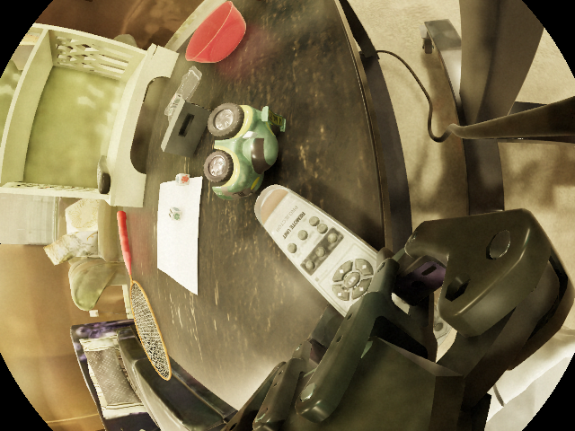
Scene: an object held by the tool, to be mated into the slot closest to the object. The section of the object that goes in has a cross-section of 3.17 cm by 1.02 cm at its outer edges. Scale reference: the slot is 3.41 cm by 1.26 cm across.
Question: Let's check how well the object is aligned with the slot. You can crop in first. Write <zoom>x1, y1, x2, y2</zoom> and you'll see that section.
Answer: <zoom>150, 50, 420, 320</zoom>
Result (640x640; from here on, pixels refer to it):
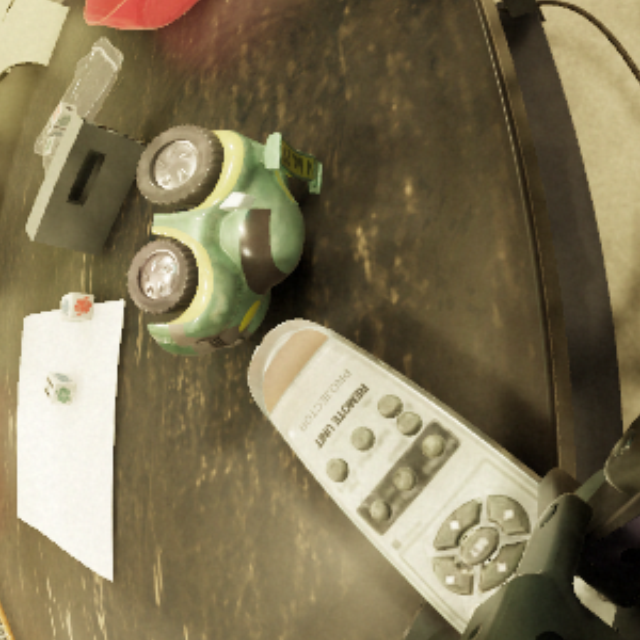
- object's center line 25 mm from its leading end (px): [319, 391]
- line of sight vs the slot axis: 25°
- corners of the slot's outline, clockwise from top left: [89, 148], [107, 155], [83, 207], [65, 202]
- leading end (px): [267, 345]

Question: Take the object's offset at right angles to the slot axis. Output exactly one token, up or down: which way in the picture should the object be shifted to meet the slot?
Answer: up
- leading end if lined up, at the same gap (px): [263, 339]
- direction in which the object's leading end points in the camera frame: [-0.70, -0.61, 0.37]

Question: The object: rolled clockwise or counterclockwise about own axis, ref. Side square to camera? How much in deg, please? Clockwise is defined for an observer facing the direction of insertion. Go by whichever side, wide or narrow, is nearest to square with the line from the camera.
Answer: counterclockwise, 13°
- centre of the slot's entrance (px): [86, 178]
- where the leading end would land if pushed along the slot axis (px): [89, 182]

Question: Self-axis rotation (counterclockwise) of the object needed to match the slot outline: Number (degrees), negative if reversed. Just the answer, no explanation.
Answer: 7

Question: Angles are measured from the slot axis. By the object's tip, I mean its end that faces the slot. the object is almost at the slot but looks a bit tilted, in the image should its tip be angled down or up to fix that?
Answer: its tip should be angled down.

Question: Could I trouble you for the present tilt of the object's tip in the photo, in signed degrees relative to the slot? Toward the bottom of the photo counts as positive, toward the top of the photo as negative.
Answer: -7°
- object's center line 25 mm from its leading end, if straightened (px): [314, 388]

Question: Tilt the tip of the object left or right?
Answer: Right

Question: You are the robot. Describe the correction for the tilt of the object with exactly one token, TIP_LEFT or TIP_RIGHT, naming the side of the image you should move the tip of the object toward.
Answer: TIP_RIGHT

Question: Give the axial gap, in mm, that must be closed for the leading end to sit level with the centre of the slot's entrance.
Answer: Unclear at this size: probably 161 to 194 mm. A closer look would help.
